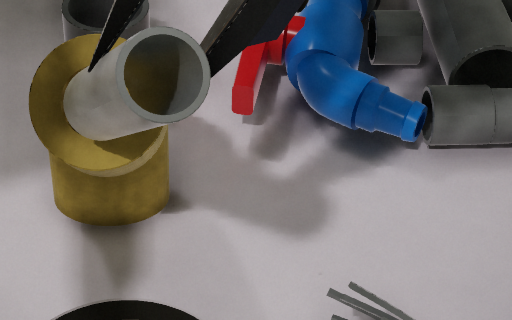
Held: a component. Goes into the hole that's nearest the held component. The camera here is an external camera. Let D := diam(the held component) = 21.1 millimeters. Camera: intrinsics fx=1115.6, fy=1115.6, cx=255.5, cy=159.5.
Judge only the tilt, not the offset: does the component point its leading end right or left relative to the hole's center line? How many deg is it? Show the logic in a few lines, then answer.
Leading end at (100, 103)
50 mm back along its center line: (137, 86)
If it were straight, that would be at (87, 80)
The difference has a component of 49.4 px right
At about 4.21 px/mm, that's 49.4 / 4.21 = 11.7 mm
Its back end leans asin(11.7 / 50) = 14° that way, so its leading end points left
=> Left, 14°
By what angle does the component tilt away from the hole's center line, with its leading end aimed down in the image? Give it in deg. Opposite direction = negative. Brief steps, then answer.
Leading end at (100, 103)
50 mm back along its center line: (137, 86)
If it were straight, that would be at (87, 80)
The difference has a component of 5.0 px down in the image
At about 4.16 px/mm, that's 5.0 / 4.16 = 1.2 mm
Its back end leans asin(1.2 / 50) = 1° that way, so its leading end points up in the image
=> -1
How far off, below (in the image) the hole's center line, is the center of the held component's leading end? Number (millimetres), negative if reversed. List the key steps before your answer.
Leading end at (100, 103), hole at (98, 101)
Gap along the axis ≈ 12.6 mm
Pushed straight in, it lands at (103, 108)
Its miss has a component of 6.2 px down in the image
Scale that way ≈ 3.38 px/mm
Offset = 6.2 / 3.38 = 1.8 mm
=> 1.8
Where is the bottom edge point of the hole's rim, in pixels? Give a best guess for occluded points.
(97, 139)
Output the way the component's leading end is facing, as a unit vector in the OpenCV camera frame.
[-0.31, 0.03, 0.95]
